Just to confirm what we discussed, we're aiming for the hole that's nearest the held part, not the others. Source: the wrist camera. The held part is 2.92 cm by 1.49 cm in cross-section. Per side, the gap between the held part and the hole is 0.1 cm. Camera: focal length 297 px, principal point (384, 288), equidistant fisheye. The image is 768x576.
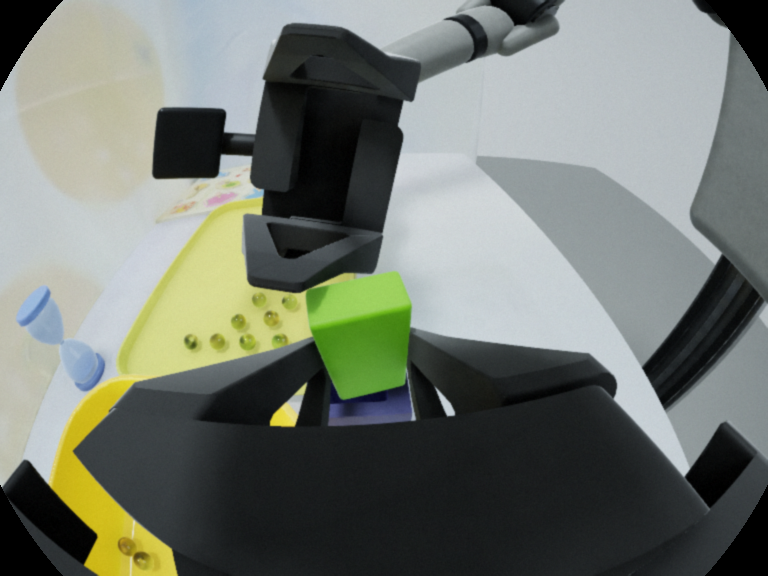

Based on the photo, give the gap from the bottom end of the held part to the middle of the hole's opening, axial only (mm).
9.5 mm

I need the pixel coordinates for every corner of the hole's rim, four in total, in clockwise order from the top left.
(322, 373), (385, 370), (388, 400), (320, 404)

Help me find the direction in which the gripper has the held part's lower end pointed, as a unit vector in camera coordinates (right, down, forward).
[0.02, 0.65, 0.76]

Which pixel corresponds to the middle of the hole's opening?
(354, 387)

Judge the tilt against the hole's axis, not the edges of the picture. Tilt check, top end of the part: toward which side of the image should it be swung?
Right

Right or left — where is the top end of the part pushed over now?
It is pushed over to the left.

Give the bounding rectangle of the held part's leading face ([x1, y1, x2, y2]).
[334, 357, 406, 401]

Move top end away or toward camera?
away

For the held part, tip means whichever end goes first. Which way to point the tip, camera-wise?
Toward the camera.

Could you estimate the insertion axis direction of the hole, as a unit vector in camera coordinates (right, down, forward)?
[0.02, 0.74, 0.67]

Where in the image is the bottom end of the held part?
(369, 379)

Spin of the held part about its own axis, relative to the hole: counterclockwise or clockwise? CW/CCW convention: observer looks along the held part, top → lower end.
counterclockwise

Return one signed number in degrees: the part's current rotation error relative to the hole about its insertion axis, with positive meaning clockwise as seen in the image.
-10

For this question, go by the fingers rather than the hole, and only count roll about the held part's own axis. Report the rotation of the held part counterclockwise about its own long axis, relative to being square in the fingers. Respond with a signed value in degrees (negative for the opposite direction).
10

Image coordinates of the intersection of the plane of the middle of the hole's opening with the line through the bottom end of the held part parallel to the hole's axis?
(370, 389)

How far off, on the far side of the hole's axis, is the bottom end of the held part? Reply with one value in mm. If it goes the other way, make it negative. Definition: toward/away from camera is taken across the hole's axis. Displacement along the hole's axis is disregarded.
-2.5

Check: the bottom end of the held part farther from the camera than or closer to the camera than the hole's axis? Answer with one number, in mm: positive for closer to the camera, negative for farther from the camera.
2.5

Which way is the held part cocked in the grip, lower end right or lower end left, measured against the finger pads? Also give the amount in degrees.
0°

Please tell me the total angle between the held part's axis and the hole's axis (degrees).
7°
